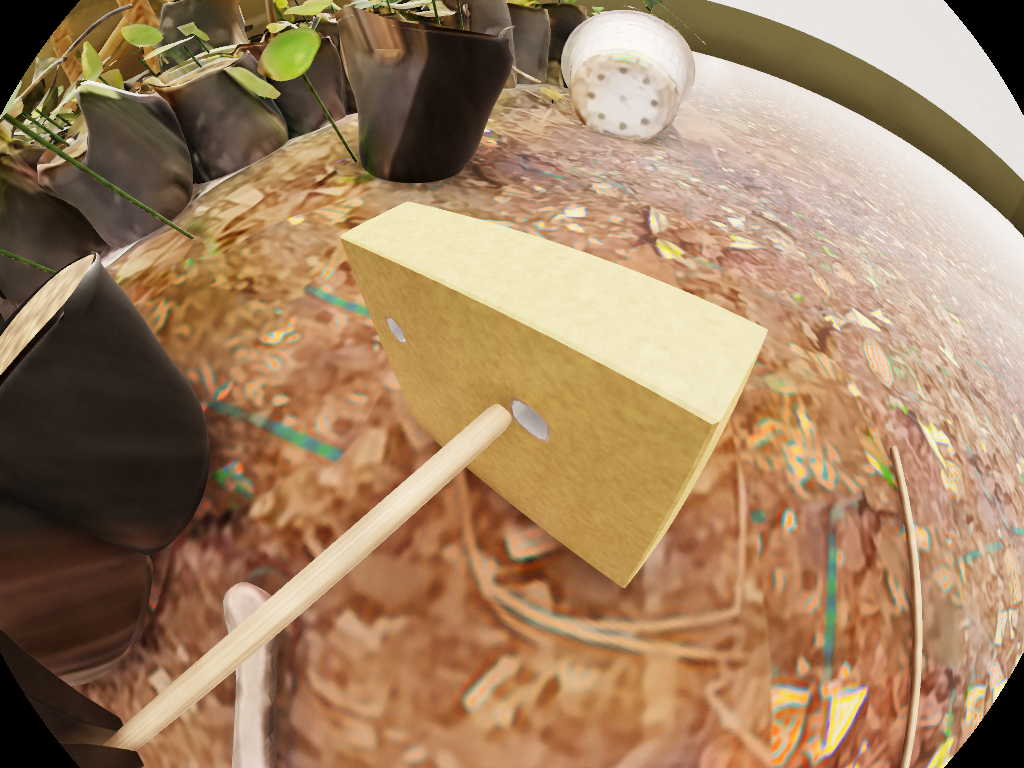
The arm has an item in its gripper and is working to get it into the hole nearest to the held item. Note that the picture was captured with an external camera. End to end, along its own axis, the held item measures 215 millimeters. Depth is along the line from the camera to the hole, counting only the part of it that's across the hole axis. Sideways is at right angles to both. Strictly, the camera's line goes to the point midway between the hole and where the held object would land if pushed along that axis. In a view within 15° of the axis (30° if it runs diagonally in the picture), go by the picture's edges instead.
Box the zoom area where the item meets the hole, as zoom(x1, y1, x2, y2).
zoom(410, 330, 590, 510)
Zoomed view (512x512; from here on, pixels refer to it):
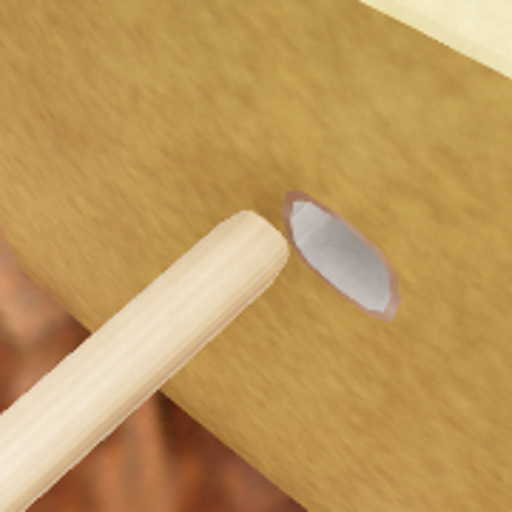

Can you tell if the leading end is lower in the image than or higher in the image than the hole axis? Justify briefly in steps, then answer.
Leading end at (266, 235), hole at (339, 257)
Gap along the axis ≈ 3.8 mm
Pushed straight in, it lands at (303, 202)
Its miss has a component of 65.0 px up in the image
Scale that way ≈ 13.97 px/mm
Offset = 65.0 / 13.97 = 4.7 mm
Final answer: higher

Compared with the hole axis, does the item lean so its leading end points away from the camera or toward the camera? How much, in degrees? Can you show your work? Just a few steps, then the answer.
If it were straight, the item would be seen about 67° from end-on
It's seen about 67° from end-on
Its back end leans 67 - 67 = 0°
Final answer: 0 degrees

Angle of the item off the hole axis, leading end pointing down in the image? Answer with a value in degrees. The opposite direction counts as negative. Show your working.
Leading end at (266, 235)
10 mm back along its center line: (163, 328)
If it were straight, that would be at (162, 327)
The difference has a component of 1.3 px down in the image
At about 15.1 px/mm, that's 1.3 / 15.1 = 0.1 mm
Its back end leans asin(0.1 / 10) = 1° that way, so its leading end points up in the image
Final answer: -1

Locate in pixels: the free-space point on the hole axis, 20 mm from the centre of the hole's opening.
(137, 443)

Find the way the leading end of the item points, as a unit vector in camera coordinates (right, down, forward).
[0.67, -0.59, 0.45]
